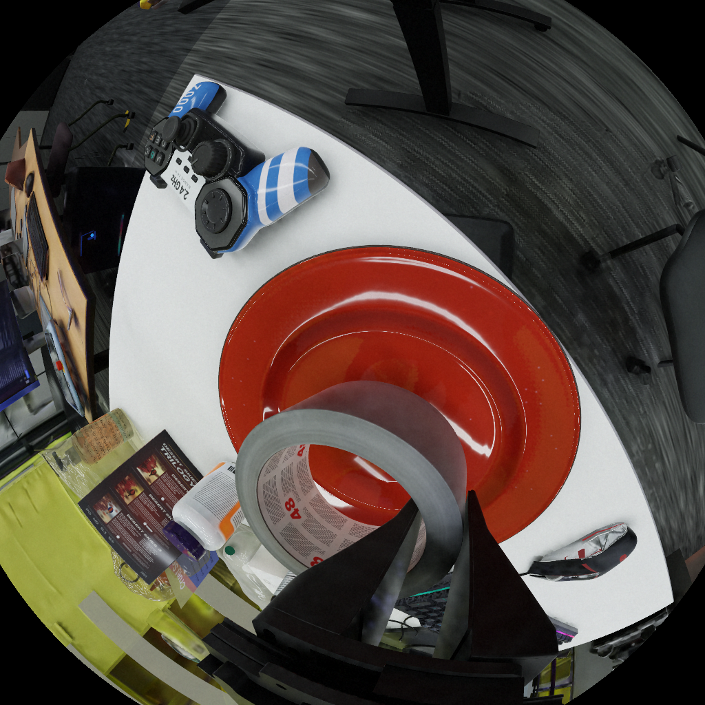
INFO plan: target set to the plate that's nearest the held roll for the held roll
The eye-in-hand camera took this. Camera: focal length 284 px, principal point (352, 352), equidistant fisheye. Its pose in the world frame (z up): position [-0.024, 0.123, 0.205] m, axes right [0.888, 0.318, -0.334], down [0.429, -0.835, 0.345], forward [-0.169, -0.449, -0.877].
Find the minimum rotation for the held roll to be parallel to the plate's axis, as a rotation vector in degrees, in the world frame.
[12, 7, 0]
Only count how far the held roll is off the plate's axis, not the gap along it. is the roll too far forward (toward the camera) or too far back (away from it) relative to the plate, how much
too far forward, 16.1 mm
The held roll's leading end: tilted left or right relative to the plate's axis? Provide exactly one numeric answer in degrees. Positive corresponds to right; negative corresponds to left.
6
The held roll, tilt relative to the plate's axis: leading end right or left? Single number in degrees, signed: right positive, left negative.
6
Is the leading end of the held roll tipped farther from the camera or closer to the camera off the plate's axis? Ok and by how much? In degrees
Farther, 12°
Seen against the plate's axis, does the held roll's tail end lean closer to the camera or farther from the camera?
Closer
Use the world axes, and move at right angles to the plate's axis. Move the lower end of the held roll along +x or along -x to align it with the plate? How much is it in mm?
+x, 1.8 mm
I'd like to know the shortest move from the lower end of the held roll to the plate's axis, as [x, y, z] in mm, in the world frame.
[1.8, -16.0, 0.0]
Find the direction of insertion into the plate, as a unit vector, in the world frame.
[0.00, 0.00, -1.00]
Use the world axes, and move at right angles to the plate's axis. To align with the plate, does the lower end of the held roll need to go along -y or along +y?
-y
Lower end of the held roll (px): (369, 472)
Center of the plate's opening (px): (375, 461)
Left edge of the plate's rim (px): (220, 387)
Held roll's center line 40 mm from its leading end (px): (340, 516)
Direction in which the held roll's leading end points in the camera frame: [0.36, -0.11, 0.92]
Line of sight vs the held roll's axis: 35°
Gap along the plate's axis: 26.5 mm
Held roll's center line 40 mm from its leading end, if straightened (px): (343, 530)
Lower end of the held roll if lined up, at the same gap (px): (362, 489)
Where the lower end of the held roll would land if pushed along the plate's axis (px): (382, 443)
